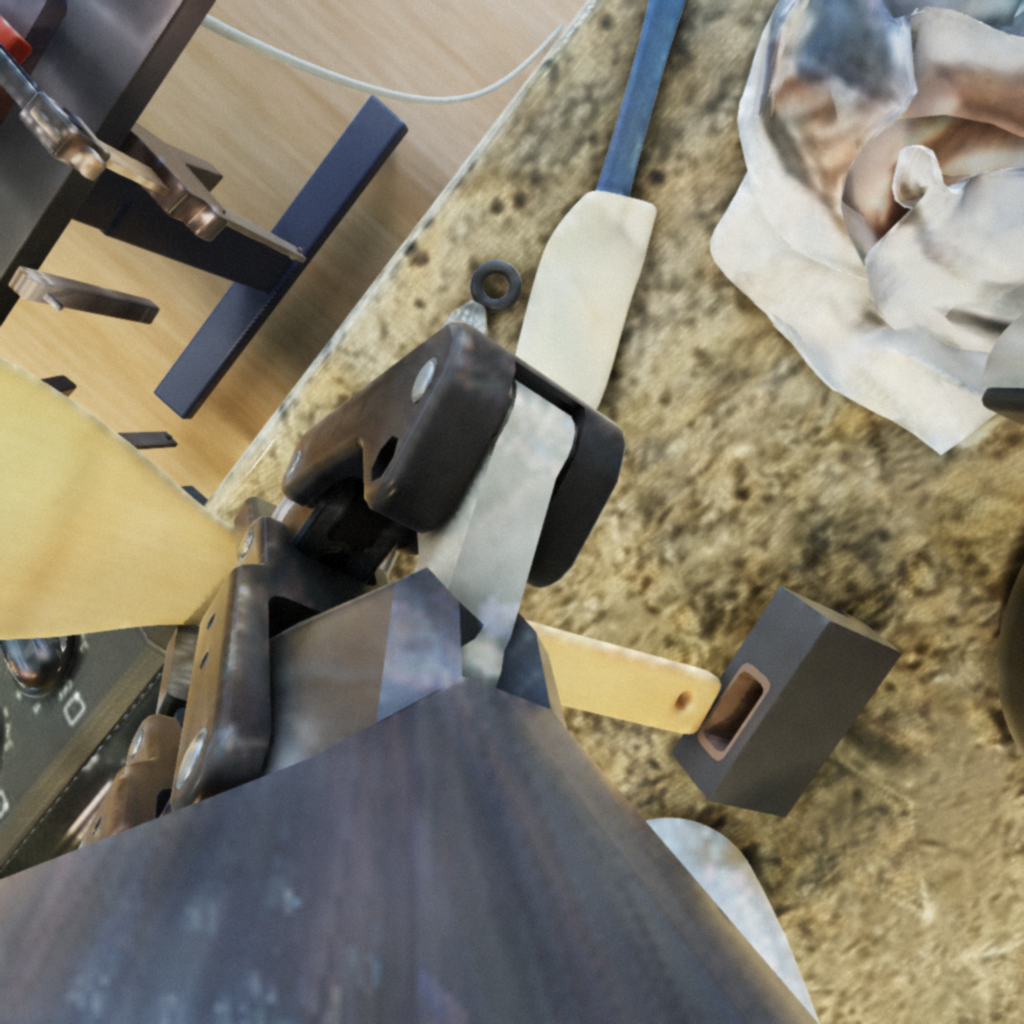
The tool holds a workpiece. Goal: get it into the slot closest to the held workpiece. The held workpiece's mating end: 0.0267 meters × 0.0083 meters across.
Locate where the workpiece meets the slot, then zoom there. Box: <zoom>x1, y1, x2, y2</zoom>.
<zoom>440, 520, 790, 870</zoom>
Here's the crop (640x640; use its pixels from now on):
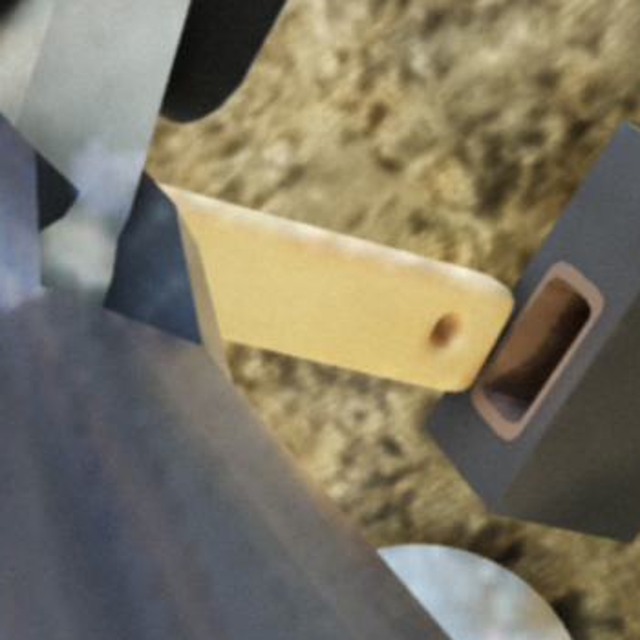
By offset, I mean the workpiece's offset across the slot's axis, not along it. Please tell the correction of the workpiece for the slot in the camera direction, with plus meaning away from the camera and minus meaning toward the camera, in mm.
-12.7 mm
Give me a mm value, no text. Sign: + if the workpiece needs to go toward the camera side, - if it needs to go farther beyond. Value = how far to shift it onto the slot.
12.7
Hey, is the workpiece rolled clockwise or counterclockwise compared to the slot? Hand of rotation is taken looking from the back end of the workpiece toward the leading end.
Counterclockwise
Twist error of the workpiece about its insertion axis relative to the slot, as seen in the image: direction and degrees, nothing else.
counterclockwise 6°
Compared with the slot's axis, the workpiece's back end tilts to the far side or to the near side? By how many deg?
Near side, 8°
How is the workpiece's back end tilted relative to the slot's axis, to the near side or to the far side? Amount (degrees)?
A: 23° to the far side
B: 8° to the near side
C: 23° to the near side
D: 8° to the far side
B
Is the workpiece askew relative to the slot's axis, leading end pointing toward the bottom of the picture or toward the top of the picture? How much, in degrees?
Up, 1°
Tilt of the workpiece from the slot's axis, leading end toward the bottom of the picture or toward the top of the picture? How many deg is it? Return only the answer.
Up, 1°
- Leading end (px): (483, 337)
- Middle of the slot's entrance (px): (534, 350)
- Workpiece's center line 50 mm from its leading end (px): (337, 299)
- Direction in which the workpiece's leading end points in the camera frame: [0.75, 0.32, 0.59]
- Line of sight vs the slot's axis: 40°
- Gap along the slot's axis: 2.1 mm
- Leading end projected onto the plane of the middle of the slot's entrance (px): (489, 338)
